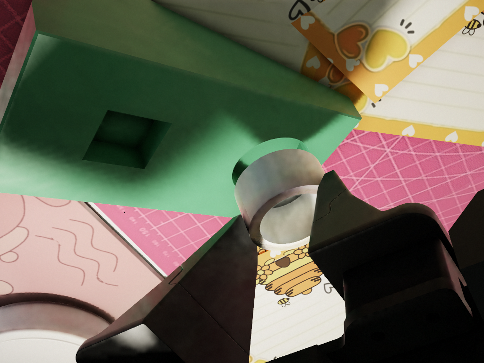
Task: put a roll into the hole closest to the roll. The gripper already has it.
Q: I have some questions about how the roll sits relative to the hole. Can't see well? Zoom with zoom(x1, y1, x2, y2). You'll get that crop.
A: zoom(140, 0, 370, 230)
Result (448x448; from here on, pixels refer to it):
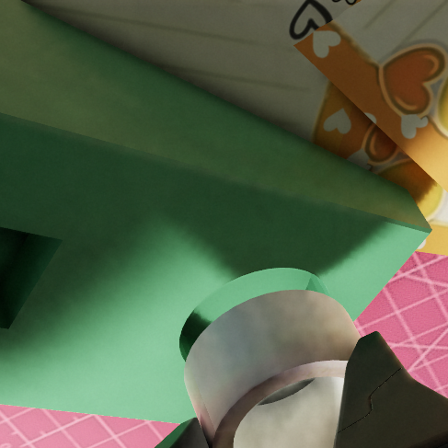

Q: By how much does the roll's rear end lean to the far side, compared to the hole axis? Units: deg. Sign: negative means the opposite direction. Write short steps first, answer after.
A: If it were straight, the roll would be seen about 55° from end-on
It's seen about 50° from end-on
Its rear end leans 55 - 50 = 5° to the near side, so its leading end points to the far side
So: -5

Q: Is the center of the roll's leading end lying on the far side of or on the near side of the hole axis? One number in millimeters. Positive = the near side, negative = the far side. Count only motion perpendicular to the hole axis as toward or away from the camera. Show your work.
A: Leading end at (269, 356), hole at (255, 325)
Gap along the axis ≈ 22.6 mm
Pushed straight in, it lands at (231, 274)
Its miss has a component of 55.6 px to the near side
Scale that way ≈ 2.88 px/mm
Offset = 55.6 / 2.88 = 19.3 mm
So: 19.3

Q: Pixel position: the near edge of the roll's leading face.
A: (243, 301)

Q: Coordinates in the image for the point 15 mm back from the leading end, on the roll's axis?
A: (295, 412)

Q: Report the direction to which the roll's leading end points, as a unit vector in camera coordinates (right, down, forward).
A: [-0.28, -0.69, 0.66]

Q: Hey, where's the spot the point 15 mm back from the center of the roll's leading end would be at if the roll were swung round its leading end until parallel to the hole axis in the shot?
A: (297, 416)
